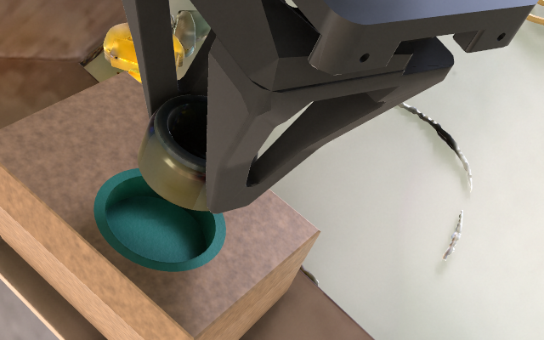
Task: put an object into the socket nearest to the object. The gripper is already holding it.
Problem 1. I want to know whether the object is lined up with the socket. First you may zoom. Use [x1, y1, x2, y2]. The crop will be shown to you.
[30, 90, 270, 330]
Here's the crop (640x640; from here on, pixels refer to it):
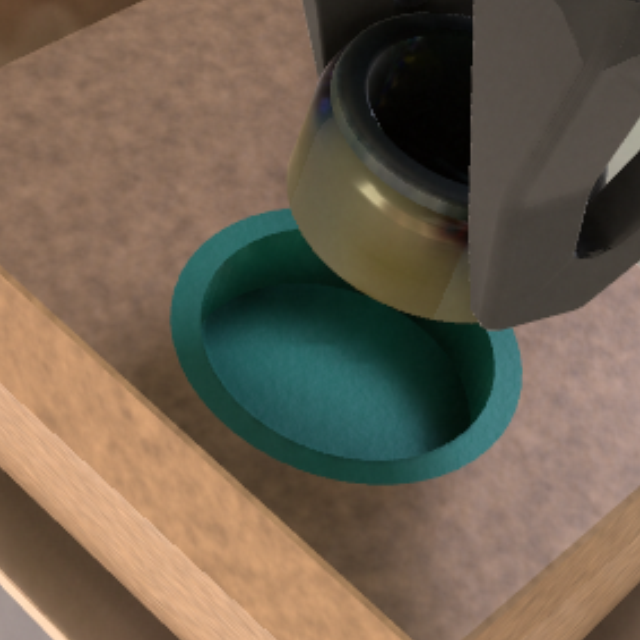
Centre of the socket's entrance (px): (350, 339)
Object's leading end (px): (429, 213)
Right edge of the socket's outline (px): (490, 394)
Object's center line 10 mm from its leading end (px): (454, 155)
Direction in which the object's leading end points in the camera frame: [-0.35, 0.67, 0.65]
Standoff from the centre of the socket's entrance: 20.3 mm
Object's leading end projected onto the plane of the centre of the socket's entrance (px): (385, 325)
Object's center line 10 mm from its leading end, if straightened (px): (453, 154)
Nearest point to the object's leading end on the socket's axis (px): (394, 227)
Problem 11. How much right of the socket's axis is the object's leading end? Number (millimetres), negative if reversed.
3.3
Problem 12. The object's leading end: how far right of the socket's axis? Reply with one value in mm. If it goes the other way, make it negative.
3.3
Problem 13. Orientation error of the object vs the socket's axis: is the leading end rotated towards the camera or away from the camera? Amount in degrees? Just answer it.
0°
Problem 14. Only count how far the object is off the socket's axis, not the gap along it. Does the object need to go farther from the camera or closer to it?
Closer to the camera, by 4.4 mm.
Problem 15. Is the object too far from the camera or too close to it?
Too far from the camera, by 4.4 mm.
